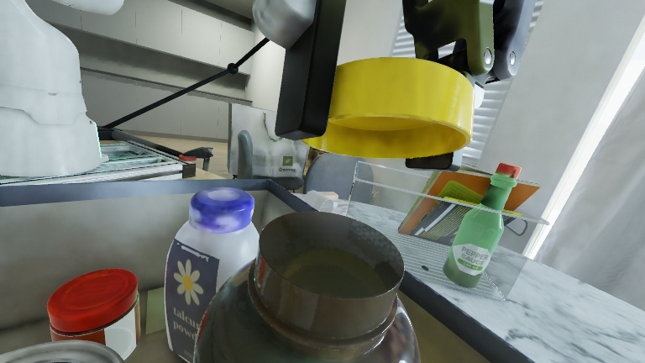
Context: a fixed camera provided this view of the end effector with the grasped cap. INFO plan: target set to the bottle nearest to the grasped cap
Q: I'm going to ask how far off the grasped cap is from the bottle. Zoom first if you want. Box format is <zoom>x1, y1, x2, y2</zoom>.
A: <zoom>260, 53, 570, 363</zoom>
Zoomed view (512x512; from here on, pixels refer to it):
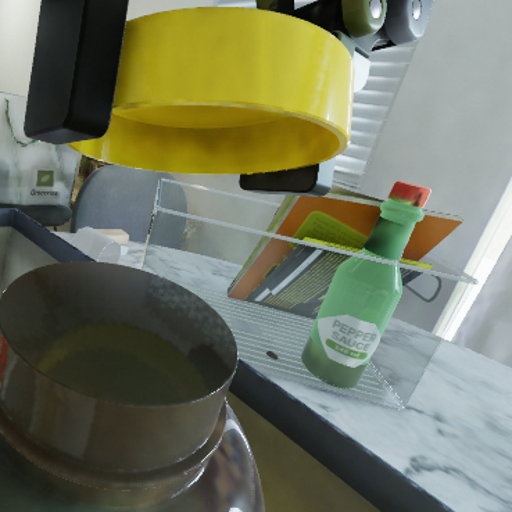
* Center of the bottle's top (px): [120, 312]
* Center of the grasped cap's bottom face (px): [192, 150]
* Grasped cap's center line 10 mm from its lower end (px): [196, 104]
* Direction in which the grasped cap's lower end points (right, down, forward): [-0.09, 0.99, -0.06]
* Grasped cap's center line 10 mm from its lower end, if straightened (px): [205, 102]
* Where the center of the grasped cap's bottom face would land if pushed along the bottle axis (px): [155, 294]

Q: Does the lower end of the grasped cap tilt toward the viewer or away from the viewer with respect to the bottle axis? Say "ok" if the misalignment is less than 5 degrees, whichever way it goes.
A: Toward

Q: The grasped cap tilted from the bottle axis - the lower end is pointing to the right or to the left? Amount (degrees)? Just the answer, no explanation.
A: 9 degrees right

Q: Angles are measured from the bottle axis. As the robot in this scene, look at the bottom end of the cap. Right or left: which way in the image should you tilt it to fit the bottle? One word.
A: left

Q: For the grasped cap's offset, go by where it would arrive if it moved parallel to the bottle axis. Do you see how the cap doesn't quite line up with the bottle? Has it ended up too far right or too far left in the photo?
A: It's ended up too far right.

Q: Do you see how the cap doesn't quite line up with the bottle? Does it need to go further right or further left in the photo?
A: It needs to go further left.

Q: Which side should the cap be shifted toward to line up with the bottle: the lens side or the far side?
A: the lens side

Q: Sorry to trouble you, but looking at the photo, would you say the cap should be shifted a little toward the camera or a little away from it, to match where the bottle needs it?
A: toward
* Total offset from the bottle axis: 13.9 mm
